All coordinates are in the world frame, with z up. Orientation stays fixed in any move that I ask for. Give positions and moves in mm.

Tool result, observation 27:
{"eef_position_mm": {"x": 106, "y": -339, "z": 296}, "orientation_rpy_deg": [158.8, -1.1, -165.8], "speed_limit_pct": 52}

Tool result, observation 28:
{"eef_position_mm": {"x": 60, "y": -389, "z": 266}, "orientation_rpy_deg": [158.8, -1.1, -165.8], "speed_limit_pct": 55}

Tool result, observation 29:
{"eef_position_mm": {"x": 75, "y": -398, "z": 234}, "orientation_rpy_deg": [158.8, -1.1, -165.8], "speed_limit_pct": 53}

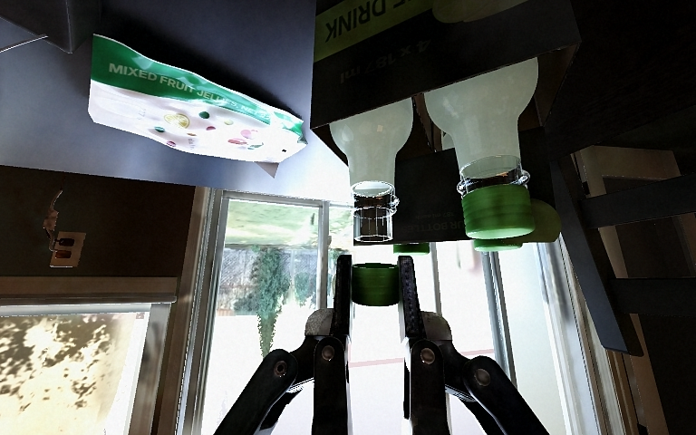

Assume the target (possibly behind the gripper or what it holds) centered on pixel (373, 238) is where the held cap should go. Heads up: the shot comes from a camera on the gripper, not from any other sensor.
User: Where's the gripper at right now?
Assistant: {"x": 75, "y": -398, "z": 234}

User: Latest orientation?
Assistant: [158.8, -1.1, -165.8]
